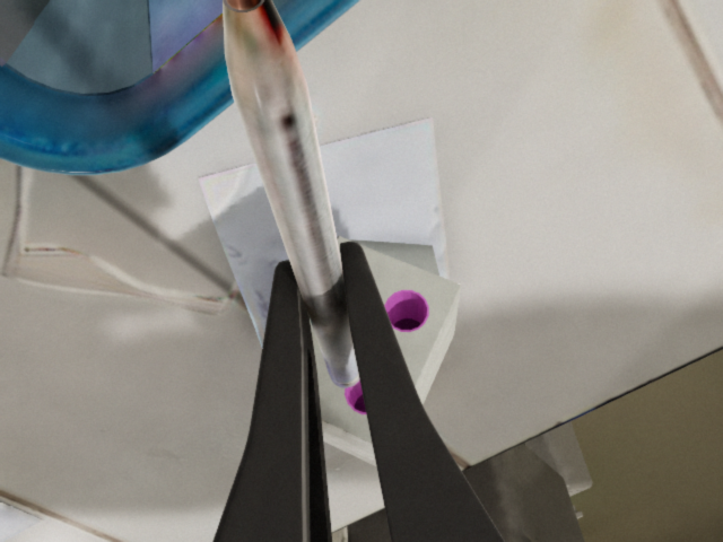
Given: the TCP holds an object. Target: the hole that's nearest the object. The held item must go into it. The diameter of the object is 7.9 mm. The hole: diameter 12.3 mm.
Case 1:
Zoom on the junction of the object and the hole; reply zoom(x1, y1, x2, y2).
zoom(270, 330, 410, 470)
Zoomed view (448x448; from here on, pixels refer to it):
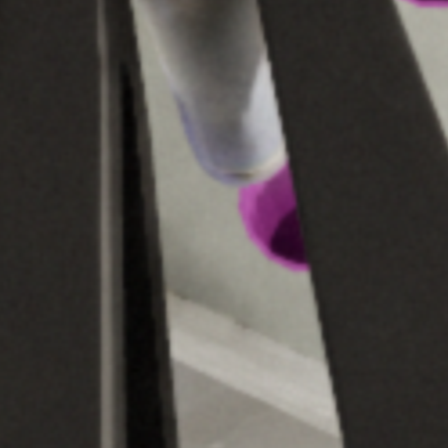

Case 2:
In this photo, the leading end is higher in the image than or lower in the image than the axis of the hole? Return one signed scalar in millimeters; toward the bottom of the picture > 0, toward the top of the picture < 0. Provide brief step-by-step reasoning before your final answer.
Leading end at (241, 136), hole at (313, 197)
Gap along the axis ≈ 36.8 mm
Pushed straight in, it lands at (279, 245)
Its miss has a component of 47.1 px toward the bottom of the picture
Scale that way ≈ 10.96 px/mm
Offset = 47.1 / 10.96 = 4.3 mm
=> 4.3

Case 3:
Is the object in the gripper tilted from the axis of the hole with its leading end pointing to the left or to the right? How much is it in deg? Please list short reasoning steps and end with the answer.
Leading end at (241, 136)
20 mm back along its center line: (219, 53)
If it were straight, that would be at (214, 57)
The difference has a component of 5.0 px to the right
At about 14.81 px/mm, that's 5.0 / 14.81 = 0.3 mm
Its rear end leans asin(0.3 / 20) = 1° that way, so its leading end points to the left
=> 1° left

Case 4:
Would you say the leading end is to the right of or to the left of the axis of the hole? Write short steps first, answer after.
Leading end at (241, 136), hole at (313, 197)
Gap along the axis ≈ 36.8 mm
Pushed straight in, it lands at (279, 245)
Its miss has a component of 34.2 px to the left
Scale that way ≈ 11.06 px/mm
Offset = 34.2 / 11.06 = 3.1 mm
=> left

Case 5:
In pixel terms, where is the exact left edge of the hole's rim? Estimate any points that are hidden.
(244, 198)

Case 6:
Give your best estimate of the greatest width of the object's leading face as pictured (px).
105

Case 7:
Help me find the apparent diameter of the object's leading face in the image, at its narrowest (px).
99

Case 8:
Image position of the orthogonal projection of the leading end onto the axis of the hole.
(282, 80)

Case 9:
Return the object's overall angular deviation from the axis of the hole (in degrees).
1
